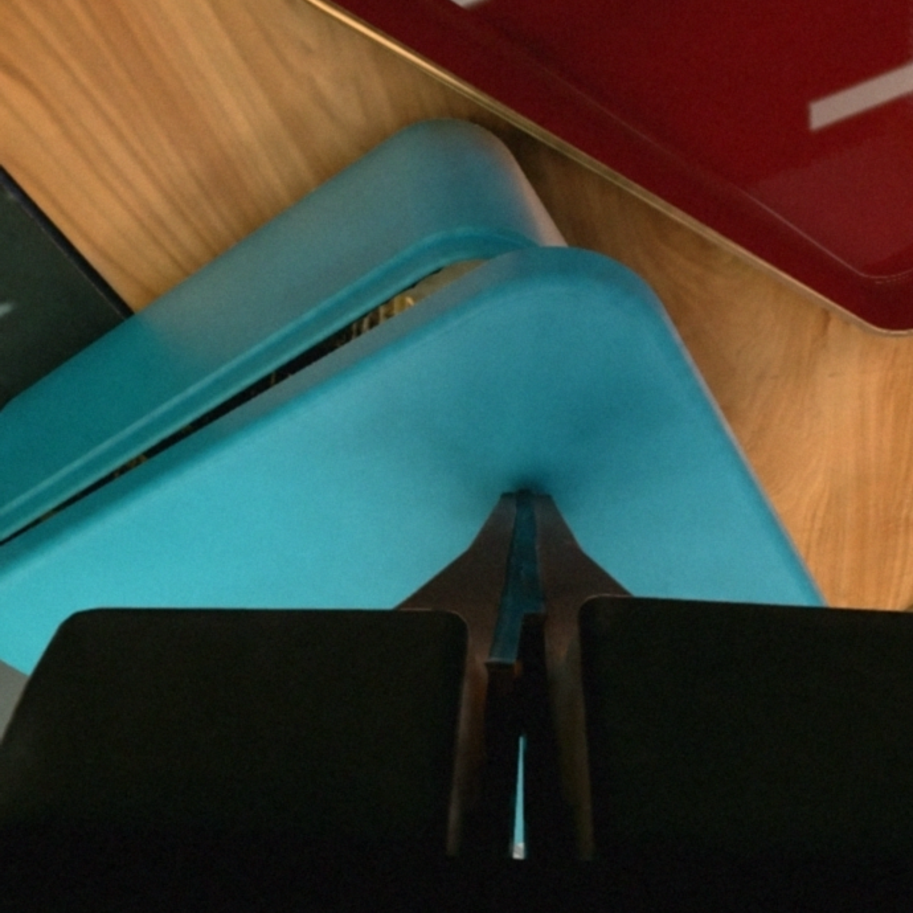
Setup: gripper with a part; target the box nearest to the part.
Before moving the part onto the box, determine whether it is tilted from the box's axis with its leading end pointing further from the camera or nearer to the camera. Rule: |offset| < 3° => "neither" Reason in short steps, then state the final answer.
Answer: If it were straight, the part would be seen about 62° from end-on
It's seen about 55° from end-on
Its tail end leans 62 - 55 = 7° nearer to the camera, so its leading end points further from the camera
So: Further

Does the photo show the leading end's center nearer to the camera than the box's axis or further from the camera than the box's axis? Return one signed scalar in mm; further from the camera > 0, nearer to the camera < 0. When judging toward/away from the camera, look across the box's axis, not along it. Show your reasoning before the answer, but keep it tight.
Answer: Leading end at (459, 648), box at (402, 593)
Gap along the axis ≈ 25.3 mm
Pushed straight on, it lands at (448, 572)
Its miss has a component of 14.6 px nearer to the camera
Scale that way ≈ 1.85 px/mm
Offset = 14.6 / 1.85 = 7.9 mm
So: -7.9

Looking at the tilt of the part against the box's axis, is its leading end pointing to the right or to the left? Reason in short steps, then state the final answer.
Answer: Leading end at (459, 648)
10 mm back along its center line: (457, 680)
If it were straight, that would be at (463, 682)
The difference has a component of 6.4 px to the left
At about 3.75 px/mm, that's 6.4 / 3.75 = 1.7 mm
Its tail end leans asin(1.7 / 10) = 10° that way, so its leading end points to the right
So: Right

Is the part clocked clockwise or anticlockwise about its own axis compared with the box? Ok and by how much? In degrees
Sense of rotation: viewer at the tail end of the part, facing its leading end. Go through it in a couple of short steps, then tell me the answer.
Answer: Across its leading end, its midline runs from (219, 739) to (784, 524)
Matched to the box, that would run from (214, 736) to (787, 530)
So it's rolled about 1° anticlockwise
So: Anticlockwise, 1°

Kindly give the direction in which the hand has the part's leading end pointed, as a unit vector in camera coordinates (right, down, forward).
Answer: [0.00, -0.64, 0.76]
